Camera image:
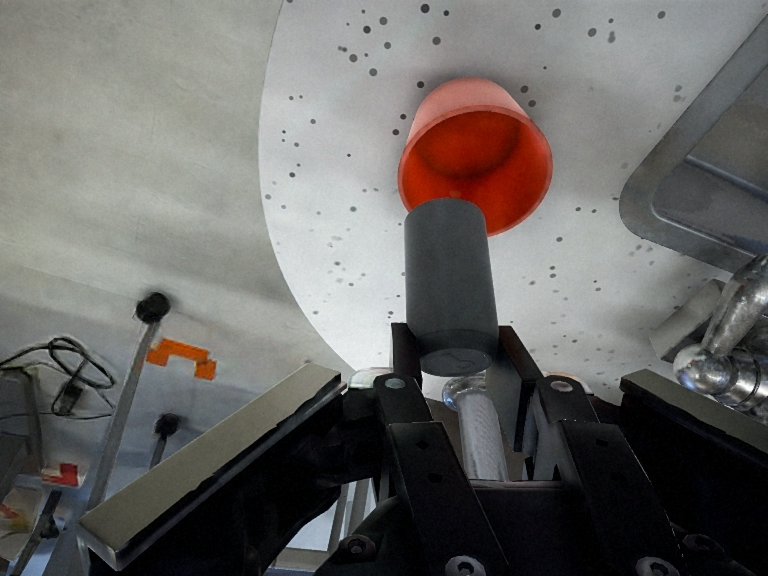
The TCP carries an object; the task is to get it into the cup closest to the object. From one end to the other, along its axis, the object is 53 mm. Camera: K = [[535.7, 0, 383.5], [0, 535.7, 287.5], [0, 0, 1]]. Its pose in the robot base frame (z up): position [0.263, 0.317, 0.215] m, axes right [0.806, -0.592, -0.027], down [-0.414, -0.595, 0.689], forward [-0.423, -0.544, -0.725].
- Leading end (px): (443, 220)
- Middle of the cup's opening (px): (474, 179)
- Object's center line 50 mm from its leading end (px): (453, 353)
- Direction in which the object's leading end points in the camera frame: [0.00, -0.86, 0.51]
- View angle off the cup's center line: 33°
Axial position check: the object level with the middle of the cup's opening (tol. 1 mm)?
No
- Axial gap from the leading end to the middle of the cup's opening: 22 mm
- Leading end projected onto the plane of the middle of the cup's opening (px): (440, 184)
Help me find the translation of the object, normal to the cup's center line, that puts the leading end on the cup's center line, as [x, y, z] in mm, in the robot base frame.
[11.4, -5.5, 0.0]
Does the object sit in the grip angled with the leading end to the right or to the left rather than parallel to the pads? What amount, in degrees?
0°
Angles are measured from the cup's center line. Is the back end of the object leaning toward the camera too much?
No
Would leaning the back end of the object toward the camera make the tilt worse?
No
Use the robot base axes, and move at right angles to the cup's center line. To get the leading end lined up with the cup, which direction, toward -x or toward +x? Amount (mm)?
+x, 11 mm
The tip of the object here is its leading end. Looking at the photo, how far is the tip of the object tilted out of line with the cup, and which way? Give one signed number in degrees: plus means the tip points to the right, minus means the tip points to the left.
2°
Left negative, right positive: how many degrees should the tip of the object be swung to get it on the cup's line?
-2°
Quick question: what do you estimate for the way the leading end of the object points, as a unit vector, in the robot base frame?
[0.14, 0.24, -0.96]
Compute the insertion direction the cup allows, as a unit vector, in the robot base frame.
[0.00, 0.00, -1.00]
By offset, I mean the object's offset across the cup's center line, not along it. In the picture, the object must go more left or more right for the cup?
More right
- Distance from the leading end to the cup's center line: 13 mm
